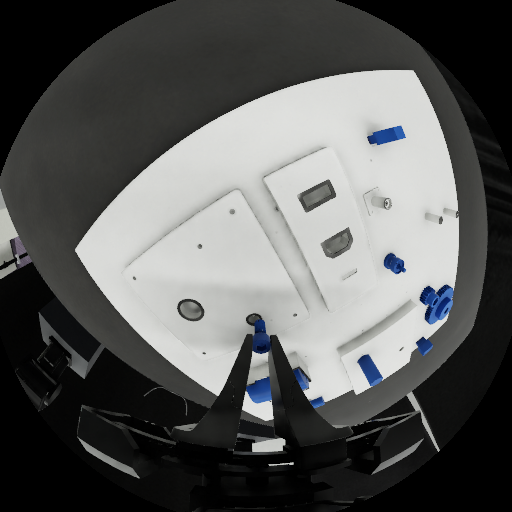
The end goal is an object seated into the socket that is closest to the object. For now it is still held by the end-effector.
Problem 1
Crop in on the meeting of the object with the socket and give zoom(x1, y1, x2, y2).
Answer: zoom(210, 270, 310, 370)
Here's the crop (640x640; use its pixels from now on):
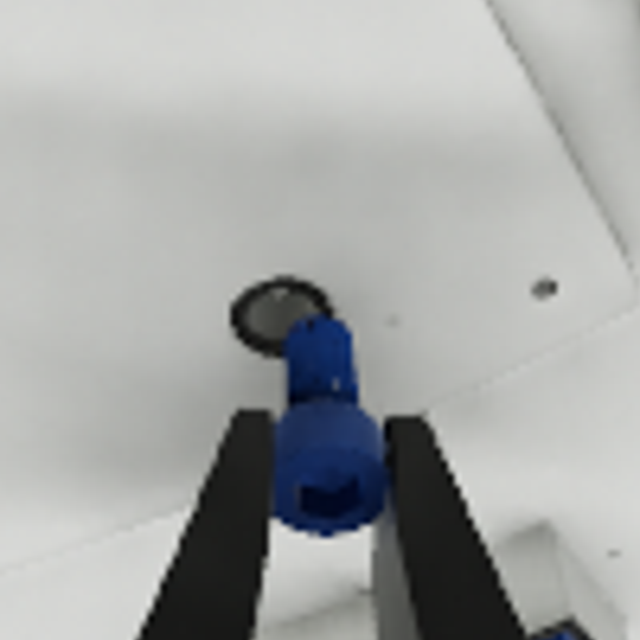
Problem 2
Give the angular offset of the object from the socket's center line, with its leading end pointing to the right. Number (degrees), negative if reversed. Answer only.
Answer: 1
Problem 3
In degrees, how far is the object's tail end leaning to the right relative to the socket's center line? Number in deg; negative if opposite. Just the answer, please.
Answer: -1
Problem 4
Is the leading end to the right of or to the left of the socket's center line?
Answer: right
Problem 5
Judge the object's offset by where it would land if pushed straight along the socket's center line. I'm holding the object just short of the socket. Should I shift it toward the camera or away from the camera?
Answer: I should shift it toward the camera.
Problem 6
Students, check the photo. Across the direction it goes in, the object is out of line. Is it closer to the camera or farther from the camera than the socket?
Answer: Farther
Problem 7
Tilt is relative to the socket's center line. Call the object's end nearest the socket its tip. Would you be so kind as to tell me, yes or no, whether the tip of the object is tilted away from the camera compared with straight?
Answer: Yes
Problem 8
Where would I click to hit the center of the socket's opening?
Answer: (282, 319)
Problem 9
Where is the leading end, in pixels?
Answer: (318, 340)
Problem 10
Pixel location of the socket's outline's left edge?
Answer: (245, 322)
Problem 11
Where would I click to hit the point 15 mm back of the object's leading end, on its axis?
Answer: (324, 414)
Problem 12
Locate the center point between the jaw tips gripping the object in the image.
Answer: (313, 427)
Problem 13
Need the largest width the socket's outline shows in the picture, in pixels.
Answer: 73
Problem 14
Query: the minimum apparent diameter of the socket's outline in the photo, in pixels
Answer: 54
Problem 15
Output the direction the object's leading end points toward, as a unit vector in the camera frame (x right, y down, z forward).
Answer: [-0.03, -0.23, 0.97]
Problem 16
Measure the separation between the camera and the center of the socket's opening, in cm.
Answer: 14.5 cm
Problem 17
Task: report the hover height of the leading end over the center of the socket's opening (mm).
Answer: 1
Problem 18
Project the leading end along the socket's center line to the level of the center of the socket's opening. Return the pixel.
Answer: (317, 335)
